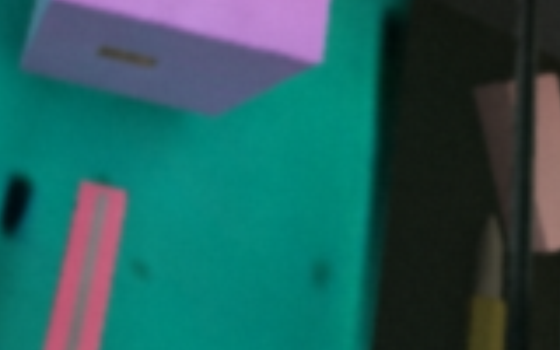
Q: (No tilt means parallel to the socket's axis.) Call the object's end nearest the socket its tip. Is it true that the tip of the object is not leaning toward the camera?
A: Yes
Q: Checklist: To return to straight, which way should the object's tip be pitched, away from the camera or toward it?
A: The tip should be pitched 13° toward the camera.
